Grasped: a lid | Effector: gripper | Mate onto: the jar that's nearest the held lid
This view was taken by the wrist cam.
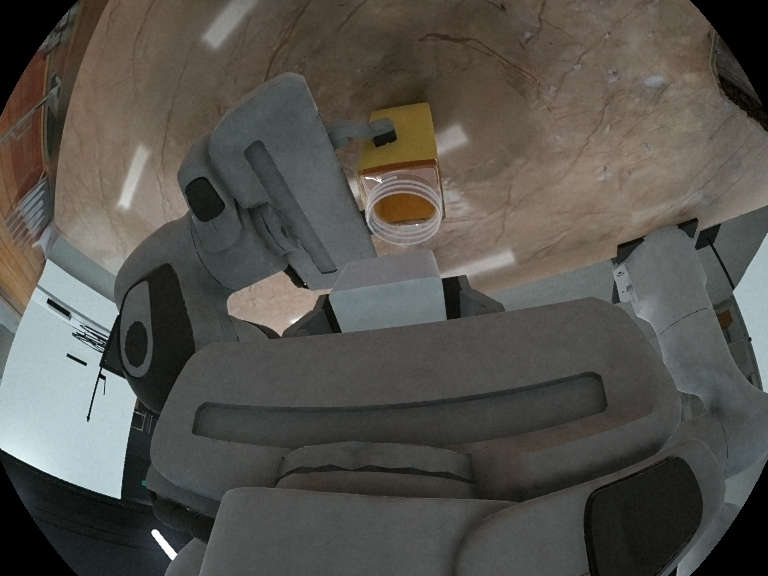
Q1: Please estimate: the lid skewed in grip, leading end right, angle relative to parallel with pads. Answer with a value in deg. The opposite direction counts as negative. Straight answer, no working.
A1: +1
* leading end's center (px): (396,292)
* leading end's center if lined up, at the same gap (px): (402,274)

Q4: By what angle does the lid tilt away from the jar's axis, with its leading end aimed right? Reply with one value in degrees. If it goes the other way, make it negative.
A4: +1
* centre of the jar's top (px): (403,220)

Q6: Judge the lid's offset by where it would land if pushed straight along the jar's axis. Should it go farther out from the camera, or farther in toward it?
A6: Farther in toward the camera, 19.1 mm.

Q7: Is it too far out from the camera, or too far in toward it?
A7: Too far out from the camera, 19.1 mm.
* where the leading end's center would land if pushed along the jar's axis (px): (398,240)
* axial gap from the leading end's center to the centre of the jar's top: 42.5 mm
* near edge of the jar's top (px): (405,191)
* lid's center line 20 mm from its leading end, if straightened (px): (395,322)

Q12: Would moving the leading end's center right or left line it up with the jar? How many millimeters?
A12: right, 3.1 mm

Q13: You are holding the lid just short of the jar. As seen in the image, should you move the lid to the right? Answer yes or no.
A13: Yes

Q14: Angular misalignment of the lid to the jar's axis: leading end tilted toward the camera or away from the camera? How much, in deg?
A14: away, 25°

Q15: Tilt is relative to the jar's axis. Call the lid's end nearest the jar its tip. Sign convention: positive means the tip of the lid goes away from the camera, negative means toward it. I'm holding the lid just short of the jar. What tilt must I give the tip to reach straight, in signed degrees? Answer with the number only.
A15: -25
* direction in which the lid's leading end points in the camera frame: [0.08, -0.53, 0.84]
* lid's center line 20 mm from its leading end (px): (394,312)
